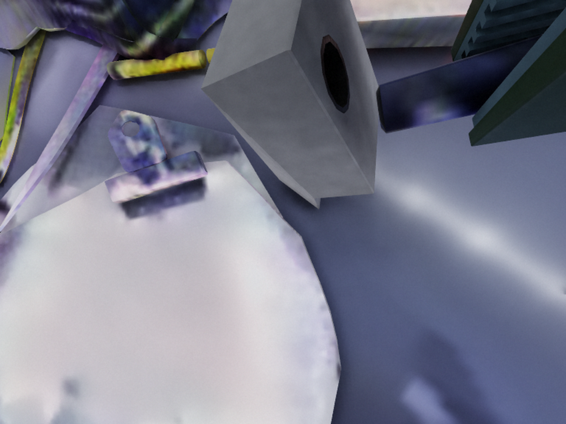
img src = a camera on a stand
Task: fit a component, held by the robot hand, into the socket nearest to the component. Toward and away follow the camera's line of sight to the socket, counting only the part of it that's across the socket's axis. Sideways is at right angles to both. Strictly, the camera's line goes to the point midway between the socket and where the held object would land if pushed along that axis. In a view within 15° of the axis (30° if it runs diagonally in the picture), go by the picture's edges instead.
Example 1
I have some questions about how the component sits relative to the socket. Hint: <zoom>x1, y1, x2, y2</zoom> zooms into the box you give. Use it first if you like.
<zoom>246, 0, 566, 320</zoom>
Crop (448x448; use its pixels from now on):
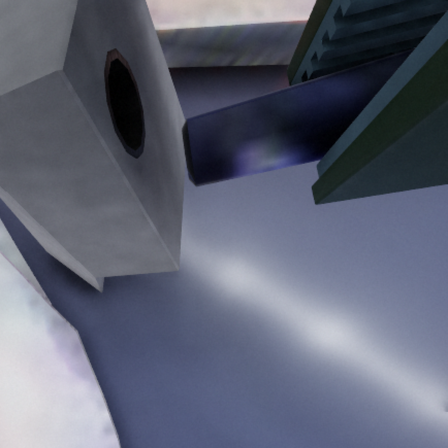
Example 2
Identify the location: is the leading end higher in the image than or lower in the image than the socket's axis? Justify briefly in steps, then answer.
Leading end at (185,155), socket at (127,106)
Gap along the axis ≈ 10.5 mm
Pushed straight in, it lands at (132,168)
Its miss has a component of 60.8 px toward the bottom of the picture
Scale that way ≈ 5.21 px/mm
Offset = 60.8 / 5.21 = 11.7 mm
Final answer: Lower
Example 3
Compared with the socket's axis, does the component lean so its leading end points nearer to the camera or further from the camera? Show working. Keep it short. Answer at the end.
If it were straight, the component would be seen about 79° from end-on
It's seen about 89° from end-on
Its tail end leans 89 - 79 = 10° further from the camera, so its leading end points nearer to the camera
Final answer: Nearer
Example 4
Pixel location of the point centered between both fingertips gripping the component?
(381,116)
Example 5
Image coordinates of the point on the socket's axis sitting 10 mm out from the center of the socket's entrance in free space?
(177,89)
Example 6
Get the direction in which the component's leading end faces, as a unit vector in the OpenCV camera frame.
[-0.91, 0.12, 0.40]
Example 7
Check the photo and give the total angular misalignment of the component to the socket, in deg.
10
